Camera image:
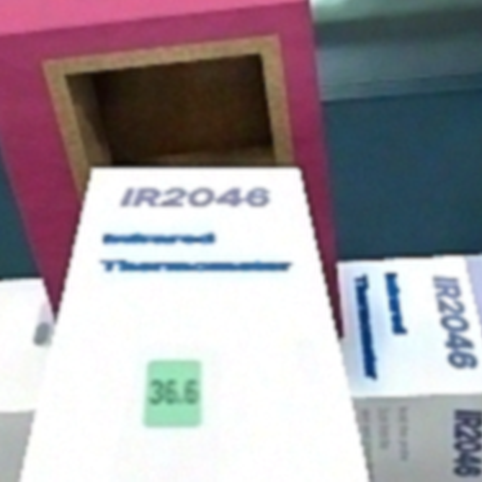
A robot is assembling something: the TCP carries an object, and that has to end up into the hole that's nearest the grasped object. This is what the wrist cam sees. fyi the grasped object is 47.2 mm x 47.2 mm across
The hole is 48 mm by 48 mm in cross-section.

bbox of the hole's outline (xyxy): [64, 52, 281, 219]

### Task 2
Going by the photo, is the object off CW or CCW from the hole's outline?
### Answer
It's off 8.5° CW.

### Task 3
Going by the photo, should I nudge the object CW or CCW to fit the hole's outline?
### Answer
Nudge it 8.5° CCW.
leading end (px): [195, 256]
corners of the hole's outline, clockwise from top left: [64, 74], [261, 52], [281, 202], [102, 219]

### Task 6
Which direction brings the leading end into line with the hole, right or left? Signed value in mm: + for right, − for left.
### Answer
-5.7

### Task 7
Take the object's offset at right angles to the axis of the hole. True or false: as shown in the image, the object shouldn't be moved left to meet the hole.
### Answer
False

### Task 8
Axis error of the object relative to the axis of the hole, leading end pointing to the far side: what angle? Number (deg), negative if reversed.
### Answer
14.0

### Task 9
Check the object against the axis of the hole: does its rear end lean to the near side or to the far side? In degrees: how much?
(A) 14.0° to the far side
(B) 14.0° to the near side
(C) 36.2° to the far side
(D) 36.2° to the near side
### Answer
B
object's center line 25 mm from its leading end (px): [195, 324]
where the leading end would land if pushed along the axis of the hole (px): [197, 182]

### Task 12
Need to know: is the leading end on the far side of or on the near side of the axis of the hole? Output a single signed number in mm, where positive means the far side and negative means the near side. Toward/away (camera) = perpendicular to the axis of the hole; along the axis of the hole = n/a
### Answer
13.5

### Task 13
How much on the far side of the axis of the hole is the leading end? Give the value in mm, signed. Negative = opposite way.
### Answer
13.5
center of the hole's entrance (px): [177, 140]
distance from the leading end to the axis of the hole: 14.6 mm
